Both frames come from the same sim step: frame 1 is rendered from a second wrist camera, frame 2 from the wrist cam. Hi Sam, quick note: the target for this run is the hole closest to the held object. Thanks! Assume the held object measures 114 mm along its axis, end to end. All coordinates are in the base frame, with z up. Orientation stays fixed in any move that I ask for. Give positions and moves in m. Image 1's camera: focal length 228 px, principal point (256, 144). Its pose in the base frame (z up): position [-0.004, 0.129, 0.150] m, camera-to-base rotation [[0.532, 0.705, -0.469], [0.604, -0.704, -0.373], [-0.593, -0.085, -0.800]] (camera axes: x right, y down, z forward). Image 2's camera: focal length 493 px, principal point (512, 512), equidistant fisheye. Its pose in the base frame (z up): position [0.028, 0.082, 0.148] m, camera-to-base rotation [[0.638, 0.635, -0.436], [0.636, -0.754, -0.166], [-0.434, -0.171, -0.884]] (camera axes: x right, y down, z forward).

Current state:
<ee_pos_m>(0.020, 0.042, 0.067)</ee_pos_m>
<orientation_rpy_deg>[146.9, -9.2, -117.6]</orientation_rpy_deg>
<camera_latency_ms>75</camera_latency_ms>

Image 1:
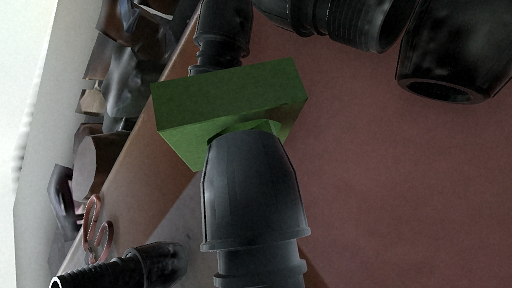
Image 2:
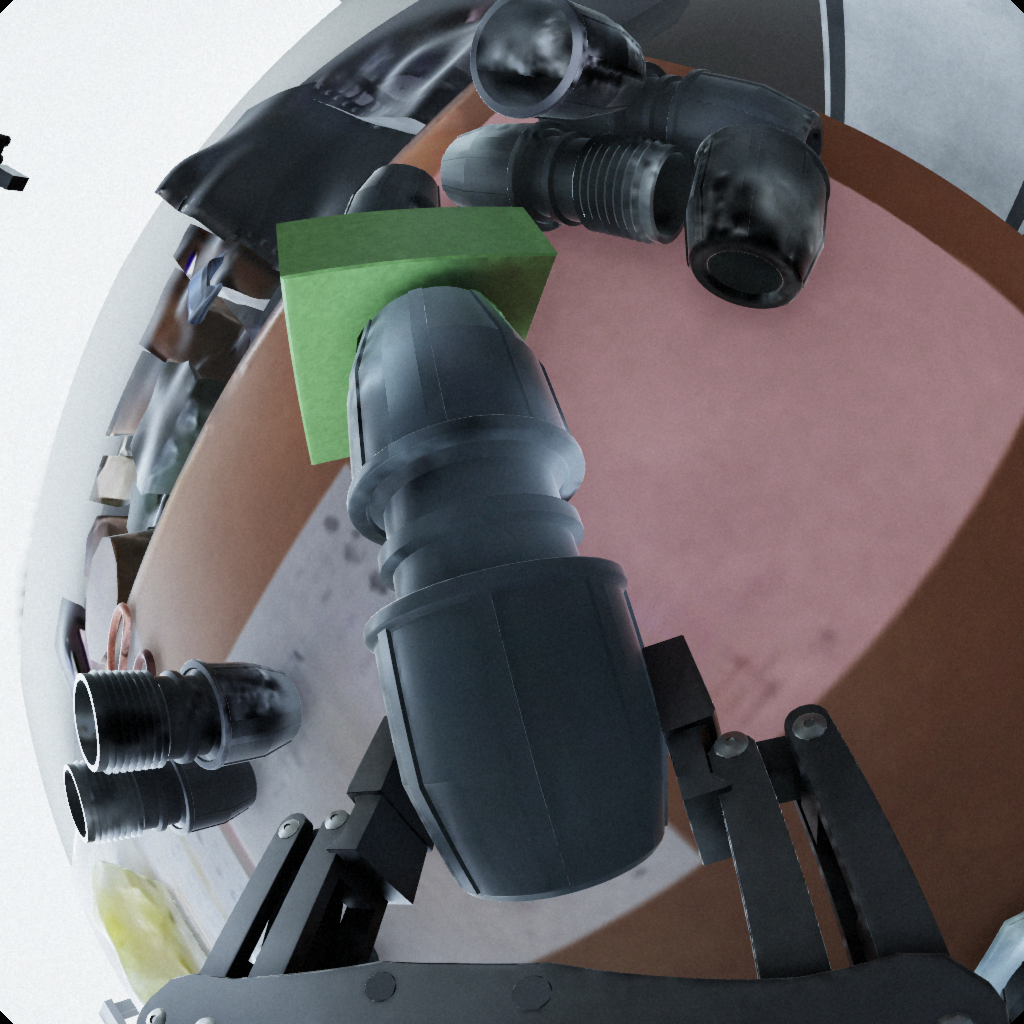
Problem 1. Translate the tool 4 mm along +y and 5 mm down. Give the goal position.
(0.020, 0.046, 0.062)
